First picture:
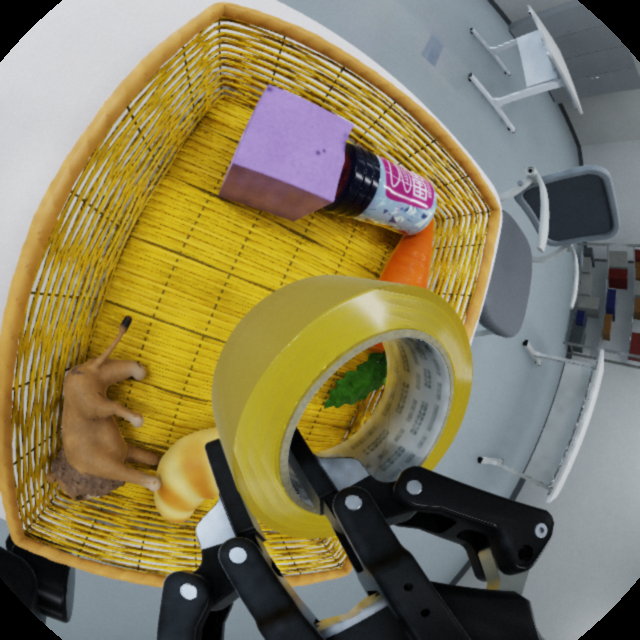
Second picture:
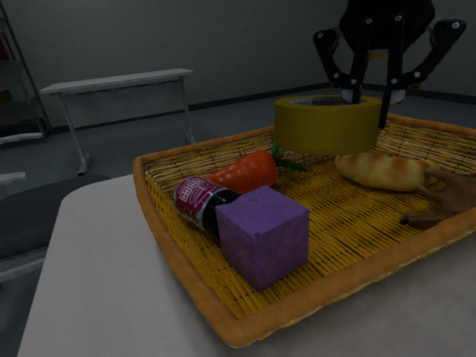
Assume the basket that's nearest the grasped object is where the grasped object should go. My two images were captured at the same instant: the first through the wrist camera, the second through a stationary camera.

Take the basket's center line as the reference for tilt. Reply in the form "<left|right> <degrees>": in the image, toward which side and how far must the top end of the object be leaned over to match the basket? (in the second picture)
left 2
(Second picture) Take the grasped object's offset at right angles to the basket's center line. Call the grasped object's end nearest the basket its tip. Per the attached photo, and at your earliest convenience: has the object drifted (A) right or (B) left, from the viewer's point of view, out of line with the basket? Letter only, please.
B
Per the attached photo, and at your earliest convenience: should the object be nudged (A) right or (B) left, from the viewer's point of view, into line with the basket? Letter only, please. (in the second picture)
A
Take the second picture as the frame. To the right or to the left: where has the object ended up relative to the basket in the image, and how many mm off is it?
To the left, 4.7 mm
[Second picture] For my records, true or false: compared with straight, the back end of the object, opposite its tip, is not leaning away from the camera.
False
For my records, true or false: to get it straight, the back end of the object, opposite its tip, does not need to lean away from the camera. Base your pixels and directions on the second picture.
True
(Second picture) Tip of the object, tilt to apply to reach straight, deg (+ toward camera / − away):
-5°
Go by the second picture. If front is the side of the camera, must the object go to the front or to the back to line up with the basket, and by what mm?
To the front, 18.7 mm.
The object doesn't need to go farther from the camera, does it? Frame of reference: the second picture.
No, it doesn't.
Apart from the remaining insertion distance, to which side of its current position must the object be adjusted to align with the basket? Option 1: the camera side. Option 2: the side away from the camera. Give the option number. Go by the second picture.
1
